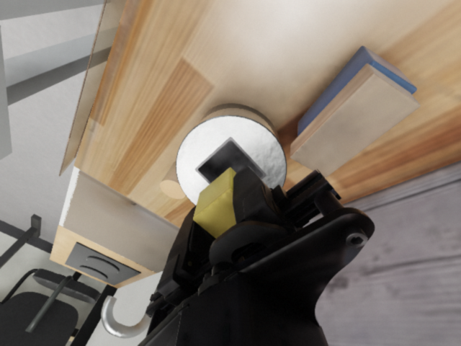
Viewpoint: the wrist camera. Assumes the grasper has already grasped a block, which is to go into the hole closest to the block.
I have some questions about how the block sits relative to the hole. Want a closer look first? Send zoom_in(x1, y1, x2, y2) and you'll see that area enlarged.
zoom_in(180, 120, 320, 260)
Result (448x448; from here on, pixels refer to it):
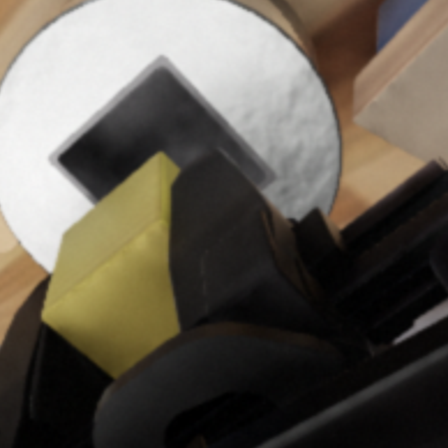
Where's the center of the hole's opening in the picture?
(161, 167)
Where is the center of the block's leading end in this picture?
(159, 238)
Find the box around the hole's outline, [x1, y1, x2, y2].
[55, 63, 268, 260]
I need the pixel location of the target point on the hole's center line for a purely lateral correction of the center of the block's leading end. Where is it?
(159, 181)
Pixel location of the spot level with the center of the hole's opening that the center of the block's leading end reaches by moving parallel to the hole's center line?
(161, 223)
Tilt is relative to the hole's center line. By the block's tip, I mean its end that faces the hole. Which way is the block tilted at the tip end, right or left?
Left
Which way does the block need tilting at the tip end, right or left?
Right
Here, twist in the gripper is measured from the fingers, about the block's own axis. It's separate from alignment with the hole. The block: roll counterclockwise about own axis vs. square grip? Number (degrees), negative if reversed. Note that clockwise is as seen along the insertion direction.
-1
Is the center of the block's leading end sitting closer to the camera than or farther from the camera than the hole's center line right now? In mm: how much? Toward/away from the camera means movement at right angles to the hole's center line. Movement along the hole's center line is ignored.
Farther, 13 mm
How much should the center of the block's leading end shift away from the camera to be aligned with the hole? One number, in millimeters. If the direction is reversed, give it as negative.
-13
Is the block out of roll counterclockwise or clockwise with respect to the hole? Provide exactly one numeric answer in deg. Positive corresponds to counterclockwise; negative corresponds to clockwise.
0
